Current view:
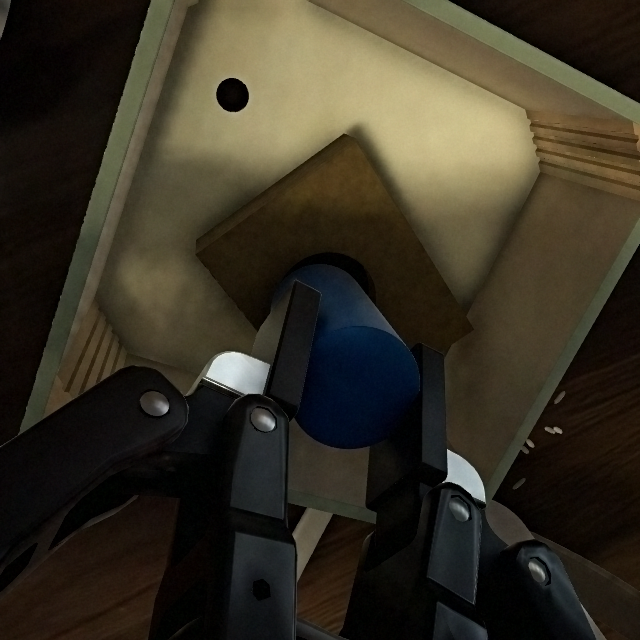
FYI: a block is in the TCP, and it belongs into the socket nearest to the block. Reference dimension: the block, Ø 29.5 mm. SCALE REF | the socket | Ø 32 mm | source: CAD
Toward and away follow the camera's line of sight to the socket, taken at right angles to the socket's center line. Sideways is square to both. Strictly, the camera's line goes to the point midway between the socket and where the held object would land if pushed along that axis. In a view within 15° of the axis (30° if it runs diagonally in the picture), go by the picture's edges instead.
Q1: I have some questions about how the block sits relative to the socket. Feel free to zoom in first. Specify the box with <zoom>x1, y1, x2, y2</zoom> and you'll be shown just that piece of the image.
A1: <zoom>120, 210, 410, 500</zoom>
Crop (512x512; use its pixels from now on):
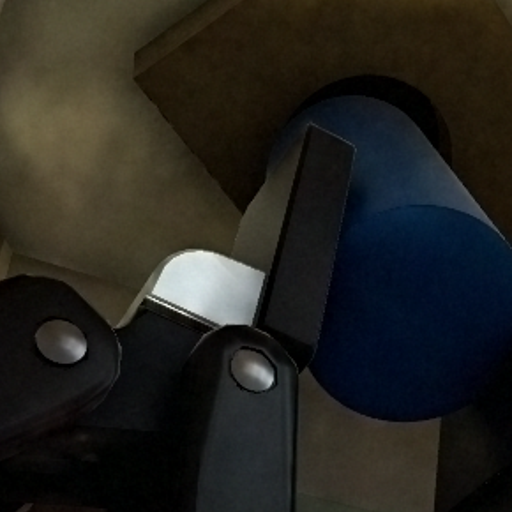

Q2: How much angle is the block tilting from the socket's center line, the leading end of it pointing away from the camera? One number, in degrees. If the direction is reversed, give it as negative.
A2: +4

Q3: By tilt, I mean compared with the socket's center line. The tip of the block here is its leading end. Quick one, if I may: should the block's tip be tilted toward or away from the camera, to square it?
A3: Toward

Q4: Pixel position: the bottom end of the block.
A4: (350, 177)

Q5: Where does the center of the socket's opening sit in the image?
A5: (364, 162)

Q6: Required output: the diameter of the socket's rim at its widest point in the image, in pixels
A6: 180 px

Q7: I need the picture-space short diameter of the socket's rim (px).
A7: 165 px

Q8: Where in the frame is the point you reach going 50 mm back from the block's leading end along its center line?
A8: (401, 288)

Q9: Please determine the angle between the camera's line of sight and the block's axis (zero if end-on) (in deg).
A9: 19°

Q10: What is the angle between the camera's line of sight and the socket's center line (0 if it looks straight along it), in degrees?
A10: 22°

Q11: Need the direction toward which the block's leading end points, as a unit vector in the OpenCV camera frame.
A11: [-0.14, -0.31, 0.94]

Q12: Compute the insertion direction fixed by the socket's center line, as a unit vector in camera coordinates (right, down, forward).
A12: [-0.17, -0.36, 0.92]

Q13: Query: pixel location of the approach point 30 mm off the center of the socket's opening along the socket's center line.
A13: (399, 227)

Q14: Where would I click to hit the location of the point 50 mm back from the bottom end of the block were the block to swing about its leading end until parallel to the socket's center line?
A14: (412, 307)

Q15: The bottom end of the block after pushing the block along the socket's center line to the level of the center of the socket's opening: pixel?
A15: (346, 169)
